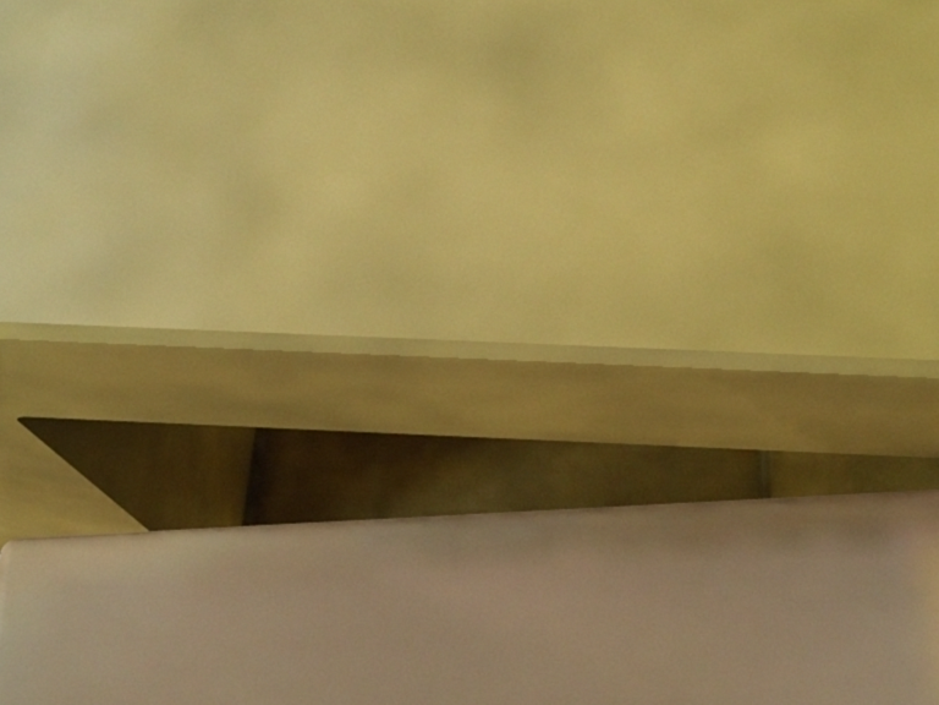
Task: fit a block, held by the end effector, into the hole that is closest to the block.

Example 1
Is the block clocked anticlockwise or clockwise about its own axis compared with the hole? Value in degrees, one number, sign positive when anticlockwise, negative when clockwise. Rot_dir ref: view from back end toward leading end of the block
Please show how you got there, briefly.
Across its leading end, its midline runs from (142, 620) to (830, 584)
Matched to the hole, that would run from (142, 621) to (830, 584)
So it's rolled about 0°
=> 0
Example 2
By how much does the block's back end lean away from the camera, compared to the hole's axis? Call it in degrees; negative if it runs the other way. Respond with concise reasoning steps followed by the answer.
If it were straight, the block would be seen about 80° from end-on
It's seen about 79° from end-on
Its back end leans 80 - 79 = 1° nearer to the camera, so its leading end points further from the camera
=> -1
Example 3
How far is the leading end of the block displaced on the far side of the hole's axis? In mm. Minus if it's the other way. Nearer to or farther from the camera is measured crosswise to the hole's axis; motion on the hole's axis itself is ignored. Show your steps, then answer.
Leading end at (485, 602), hole at (500, 552)
Gap along the axis ≈ 4.7 mm
Pushed straight in, it lands at (488, 547)
Its miss has a component of 4.3 px nearer to the camera
Scale that way ≈ 2.62 px/mm
Offset = 4.3 / 2.62 = 1.6 mm
=> -1.6
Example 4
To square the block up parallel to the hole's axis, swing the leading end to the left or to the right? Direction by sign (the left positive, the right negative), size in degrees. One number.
-6
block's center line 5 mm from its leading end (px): (488, 663)
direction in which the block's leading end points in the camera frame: [-0.05, -0.92, 0.39]
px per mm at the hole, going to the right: 11.4
